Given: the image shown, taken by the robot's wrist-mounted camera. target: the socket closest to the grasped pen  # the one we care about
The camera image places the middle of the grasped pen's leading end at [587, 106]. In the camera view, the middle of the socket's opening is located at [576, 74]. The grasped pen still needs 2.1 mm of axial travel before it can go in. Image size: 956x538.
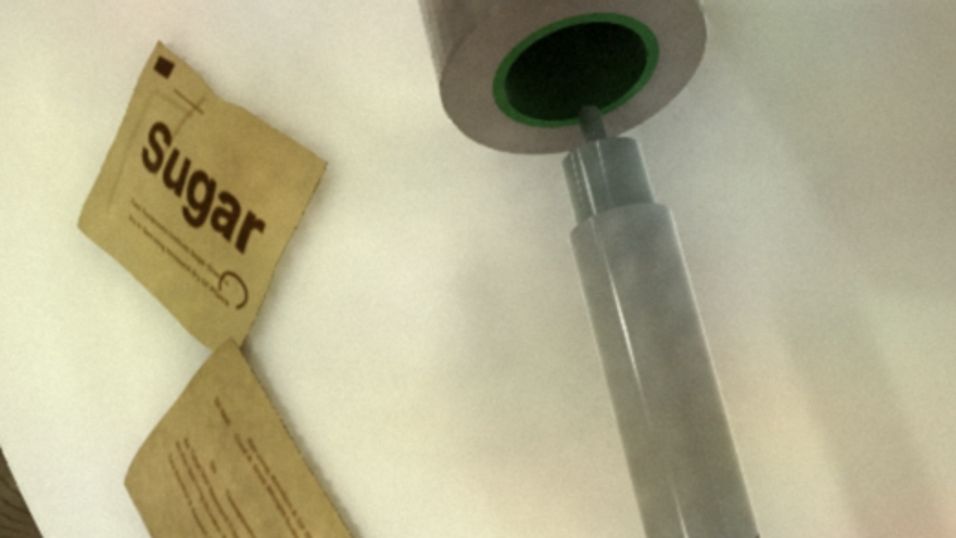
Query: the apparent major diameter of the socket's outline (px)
149
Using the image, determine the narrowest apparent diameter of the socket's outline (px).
89
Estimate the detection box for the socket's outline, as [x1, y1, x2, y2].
[504, 22, 647, 120]
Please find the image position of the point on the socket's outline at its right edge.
[647, 49]
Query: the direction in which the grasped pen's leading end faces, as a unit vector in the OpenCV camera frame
[-0.21, -0.94, 0.28]
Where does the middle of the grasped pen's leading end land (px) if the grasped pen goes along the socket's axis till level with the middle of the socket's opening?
[582, 92]
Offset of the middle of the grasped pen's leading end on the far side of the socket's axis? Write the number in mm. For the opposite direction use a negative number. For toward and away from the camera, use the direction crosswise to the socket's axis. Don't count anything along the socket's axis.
+4
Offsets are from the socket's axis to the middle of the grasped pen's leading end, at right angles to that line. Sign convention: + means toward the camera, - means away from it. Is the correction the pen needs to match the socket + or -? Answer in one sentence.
The correction is +.
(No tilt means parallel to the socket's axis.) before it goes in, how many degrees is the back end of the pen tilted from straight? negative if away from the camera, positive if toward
-6°
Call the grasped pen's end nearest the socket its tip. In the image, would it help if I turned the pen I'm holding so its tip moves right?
No
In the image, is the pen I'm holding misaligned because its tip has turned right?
Yes
